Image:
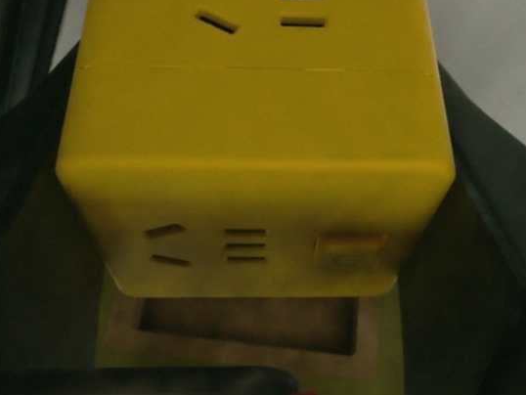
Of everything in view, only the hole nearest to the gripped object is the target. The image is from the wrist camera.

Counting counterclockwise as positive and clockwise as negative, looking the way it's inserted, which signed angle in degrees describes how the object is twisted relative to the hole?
7°

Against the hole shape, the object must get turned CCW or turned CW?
CW
